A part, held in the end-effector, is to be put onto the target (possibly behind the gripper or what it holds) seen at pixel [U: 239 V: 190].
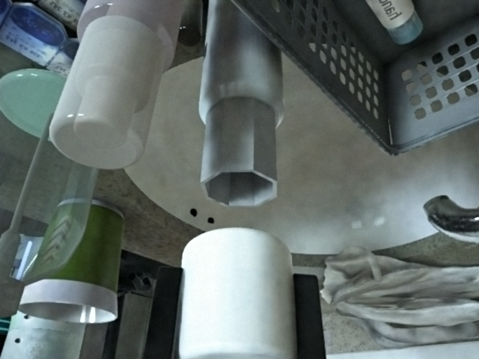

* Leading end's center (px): [237, 253]
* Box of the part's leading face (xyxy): [184, 224, 290, 276]
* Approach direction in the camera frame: [0.03, -0.85, 0.52]
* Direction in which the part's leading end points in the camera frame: [0.02, -0.78, 0.63]
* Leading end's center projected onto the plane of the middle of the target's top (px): [239, 185]
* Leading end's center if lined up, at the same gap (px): [237, 256]
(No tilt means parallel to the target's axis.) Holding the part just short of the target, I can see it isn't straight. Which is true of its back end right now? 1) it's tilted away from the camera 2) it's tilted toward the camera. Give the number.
2
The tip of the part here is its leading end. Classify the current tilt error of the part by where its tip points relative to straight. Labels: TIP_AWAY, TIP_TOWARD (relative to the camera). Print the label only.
TIP_AWAY
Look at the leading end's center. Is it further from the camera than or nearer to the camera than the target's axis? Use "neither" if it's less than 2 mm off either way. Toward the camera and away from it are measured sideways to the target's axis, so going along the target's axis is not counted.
Nearer
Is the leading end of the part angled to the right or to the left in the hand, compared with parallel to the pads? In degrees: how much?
1° left
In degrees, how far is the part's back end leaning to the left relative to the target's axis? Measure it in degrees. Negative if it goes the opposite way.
0
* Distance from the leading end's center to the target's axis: 3.1 mm
